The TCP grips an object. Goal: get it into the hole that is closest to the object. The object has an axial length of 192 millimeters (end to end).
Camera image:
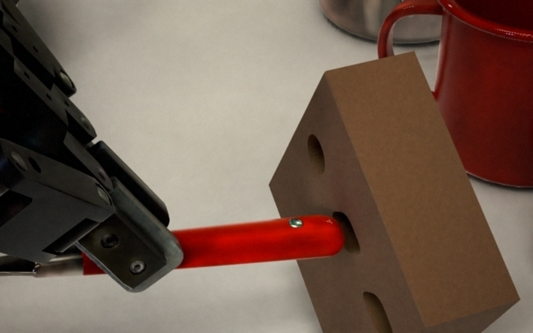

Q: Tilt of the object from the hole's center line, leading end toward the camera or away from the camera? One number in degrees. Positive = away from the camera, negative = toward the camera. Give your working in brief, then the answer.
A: If it were straight, the object would be seen about 70° from end-on
It's seen about 70° from end-on
Its rear end leans 70 - 70 = 0°
=> 0

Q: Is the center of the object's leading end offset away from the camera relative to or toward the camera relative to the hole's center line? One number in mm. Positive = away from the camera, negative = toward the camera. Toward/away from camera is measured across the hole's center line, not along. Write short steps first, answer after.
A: Leading end at (342,233), hole at (346,232)
Gap along the axis ≈ 1.4 mm
Pushed straight in, it lands at (346,232)
Its miss has a component of 0.3 px toward the camera
Scale that way ≈ 1.06 px/mm
Offset = 0.3 / 1.06 = 0.3 mm
=> -0.3

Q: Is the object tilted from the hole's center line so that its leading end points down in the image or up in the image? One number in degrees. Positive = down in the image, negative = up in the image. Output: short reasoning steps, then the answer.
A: Leading end at (342,233)
50 mm back along its center line: (194,250)
If it were straight, that would be at (198,272)
The difference has a component of 22.3 px up in the image
At about 3.17 px/mm, that's 22.3 / 3.17 = 7.0 mm
Its rear end leans asin(7.0 / 50) = 8° that way, so its leading end points down in the image
=> +8

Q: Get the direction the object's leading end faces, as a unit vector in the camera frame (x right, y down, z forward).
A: [0.95, -0.09, 0.28]
